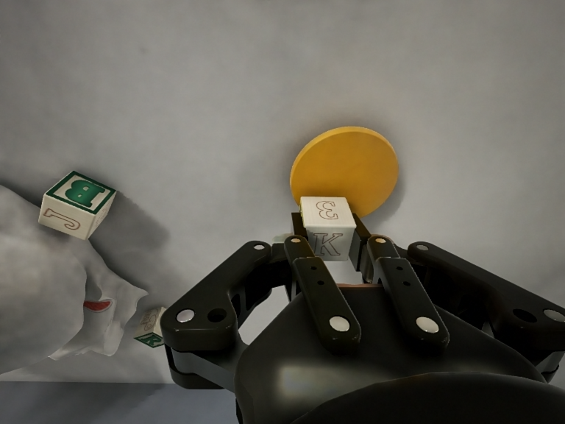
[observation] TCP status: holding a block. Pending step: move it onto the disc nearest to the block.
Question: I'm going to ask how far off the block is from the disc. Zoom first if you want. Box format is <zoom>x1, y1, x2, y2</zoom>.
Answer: <zoom>160, 60, 460, 360</zoom>
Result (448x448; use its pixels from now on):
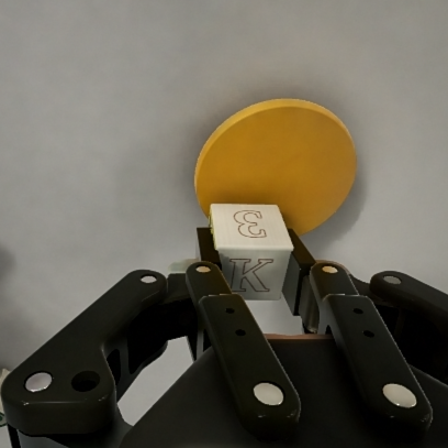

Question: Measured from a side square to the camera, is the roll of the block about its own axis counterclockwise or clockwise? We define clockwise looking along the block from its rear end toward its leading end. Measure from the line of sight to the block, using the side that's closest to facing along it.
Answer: Clockwise

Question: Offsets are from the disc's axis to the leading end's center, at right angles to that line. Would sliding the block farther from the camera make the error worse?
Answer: Yes

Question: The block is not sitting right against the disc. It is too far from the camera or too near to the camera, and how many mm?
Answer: Too far from the camera, by 14 mm.

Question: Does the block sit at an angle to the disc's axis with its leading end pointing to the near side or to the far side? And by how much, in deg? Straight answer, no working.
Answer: Far side, 2°

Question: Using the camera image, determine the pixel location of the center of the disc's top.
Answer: [275, 183]

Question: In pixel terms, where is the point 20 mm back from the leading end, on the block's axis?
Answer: [246, 258]

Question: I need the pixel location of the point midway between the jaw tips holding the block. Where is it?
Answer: [241, 249]

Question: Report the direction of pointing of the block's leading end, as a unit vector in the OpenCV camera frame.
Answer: [-0.02, -0.60, 0.80]

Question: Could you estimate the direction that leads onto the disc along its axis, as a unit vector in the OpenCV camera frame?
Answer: [-0.02, -0.63, 0.77]

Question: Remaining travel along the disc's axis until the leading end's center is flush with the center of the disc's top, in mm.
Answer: 7 mm

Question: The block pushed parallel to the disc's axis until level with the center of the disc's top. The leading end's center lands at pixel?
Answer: [238, 220]

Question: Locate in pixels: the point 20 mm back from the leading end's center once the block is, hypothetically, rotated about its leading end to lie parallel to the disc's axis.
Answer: [246, 260]

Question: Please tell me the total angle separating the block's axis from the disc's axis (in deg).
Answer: 2°
